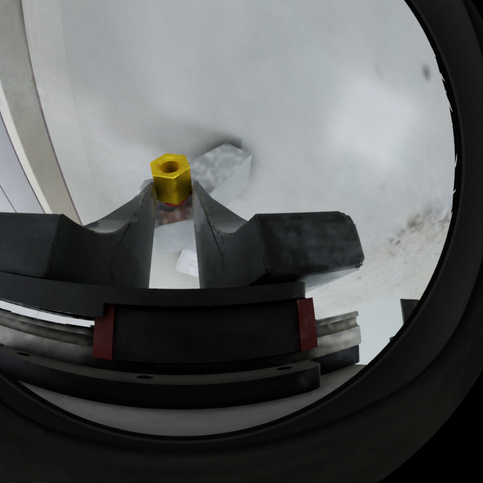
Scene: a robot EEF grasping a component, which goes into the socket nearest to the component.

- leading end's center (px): (174, 196)
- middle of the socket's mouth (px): (167, 197)
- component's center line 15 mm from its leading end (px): (171, 179)
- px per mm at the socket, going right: 1.5
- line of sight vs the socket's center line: 45°
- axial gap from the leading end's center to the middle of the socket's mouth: 2.8 mm
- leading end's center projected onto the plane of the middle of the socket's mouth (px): (175, 199)

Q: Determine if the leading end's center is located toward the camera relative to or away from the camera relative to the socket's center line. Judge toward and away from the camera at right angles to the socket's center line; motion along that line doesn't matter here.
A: toward

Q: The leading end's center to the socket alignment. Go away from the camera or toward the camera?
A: away

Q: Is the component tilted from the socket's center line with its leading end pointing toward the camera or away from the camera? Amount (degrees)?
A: 0°
